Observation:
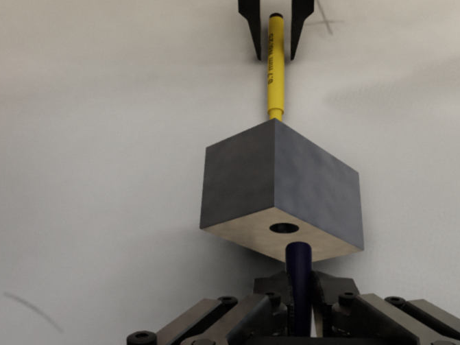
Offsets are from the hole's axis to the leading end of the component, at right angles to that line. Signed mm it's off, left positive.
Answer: -6.1 mm

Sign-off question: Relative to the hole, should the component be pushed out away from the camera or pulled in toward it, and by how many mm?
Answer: Out away from the camera, 3.7 mm

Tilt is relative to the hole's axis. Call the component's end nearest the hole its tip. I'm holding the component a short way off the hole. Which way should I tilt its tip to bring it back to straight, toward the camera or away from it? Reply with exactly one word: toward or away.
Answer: toward
